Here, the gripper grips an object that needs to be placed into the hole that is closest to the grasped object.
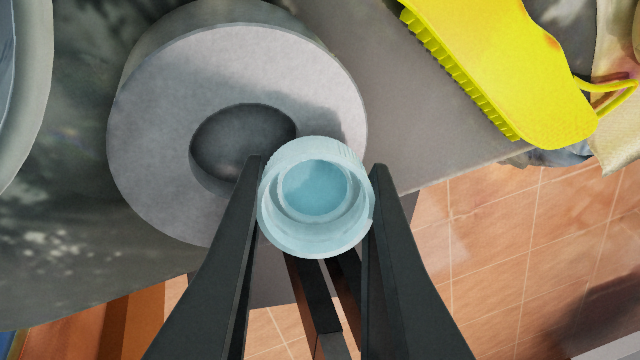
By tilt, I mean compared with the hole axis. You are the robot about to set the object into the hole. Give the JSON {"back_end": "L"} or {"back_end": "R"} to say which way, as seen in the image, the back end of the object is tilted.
{"back_end": "L"}
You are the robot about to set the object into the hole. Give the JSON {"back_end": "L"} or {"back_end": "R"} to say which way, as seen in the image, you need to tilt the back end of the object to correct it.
{"back_end": "R"}
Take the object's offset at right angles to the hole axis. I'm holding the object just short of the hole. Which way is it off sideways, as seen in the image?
Right.
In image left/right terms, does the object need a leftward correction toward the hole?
Yes
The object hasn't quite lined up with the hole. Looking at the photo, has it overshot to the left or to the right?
It has overshot to the right.
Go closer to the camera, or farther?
Closer.
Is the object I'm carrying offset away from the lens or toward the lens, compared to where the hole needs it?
It's offset away from the lens.
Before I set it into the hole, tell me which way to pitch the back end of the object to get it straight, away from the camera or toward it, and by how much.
Away from the camera by 13.4°
